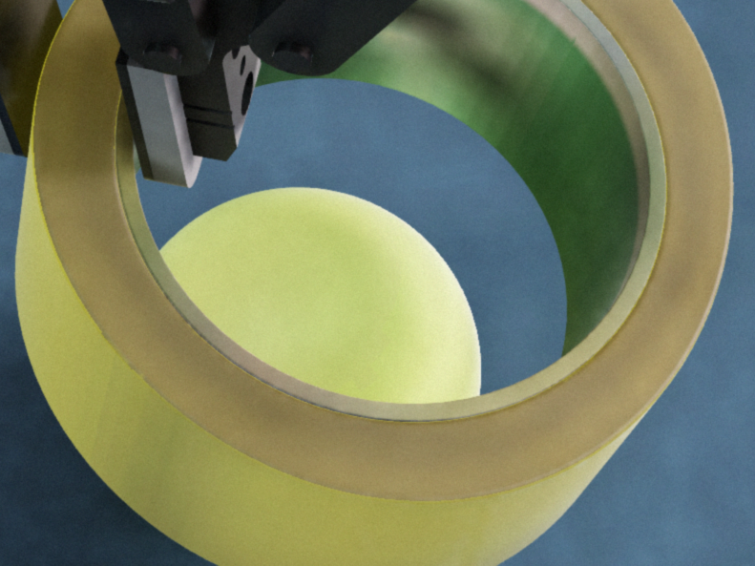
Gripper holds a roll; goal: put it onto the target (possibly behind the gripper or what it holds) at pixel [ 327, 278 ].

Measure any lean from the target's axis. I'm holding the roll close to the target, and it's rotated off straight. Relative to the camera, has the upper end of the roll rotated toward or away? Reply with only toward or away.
toward

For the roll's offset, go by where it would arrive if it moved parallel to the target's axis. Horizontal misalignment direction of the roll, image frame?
right

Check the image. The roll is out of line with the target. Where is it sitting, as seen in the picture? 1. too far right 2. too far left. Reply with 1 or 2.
1

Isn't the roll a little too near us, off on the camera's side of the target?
Yes

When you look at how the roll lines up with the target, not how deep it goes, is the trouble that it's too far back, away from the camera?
No
